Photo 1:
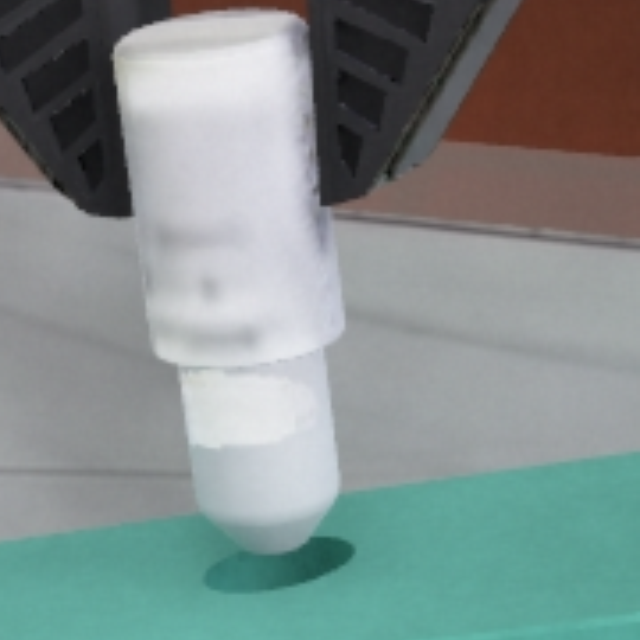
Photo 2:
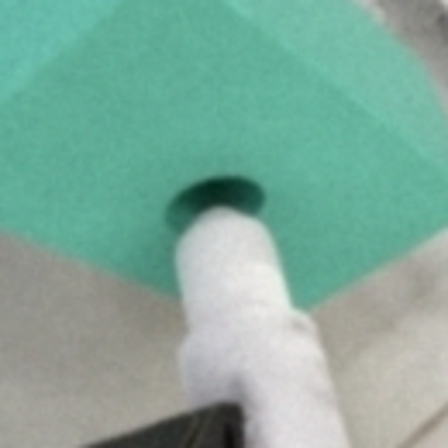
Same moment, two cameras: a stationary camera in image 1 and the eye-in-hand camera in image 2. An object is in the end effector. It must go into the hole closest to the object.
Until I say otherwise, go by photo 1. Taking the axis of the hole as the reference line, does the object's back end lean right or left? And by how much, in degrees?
5 degrees right
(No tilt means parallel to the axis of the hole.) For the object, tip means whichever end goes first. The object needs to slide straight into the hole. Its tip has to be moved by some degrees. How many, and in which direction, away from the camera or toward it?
3 degrees, toward the camera.
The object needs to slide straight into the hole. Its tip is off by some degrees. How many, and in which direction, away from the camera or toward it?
3 degrees, away from the camera.
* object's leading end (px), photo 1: [274, 544]
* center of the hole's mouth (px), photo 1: [278, 564]
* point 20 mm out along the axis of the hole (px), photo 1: [234, 371]
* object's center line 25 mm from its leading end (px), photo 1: [243, 301]
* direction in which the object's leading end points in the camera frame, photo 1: [0.16, 0.95, 0.26]
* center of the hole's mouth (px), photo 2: [214, 208]
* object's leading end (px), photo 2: [216, 220]
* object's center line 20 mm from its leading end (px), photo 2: [244, 336]
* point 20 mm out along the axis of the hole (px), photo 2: [249, 328]
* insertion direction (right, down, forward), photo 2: [-0.22, -0.85, 0.47]
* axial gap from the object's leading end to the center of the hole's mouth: 0.0019 m
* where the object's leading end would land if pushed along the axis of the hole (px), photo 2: [213, 209]
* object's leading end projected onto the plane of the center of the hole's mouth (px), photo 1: [278, 563]
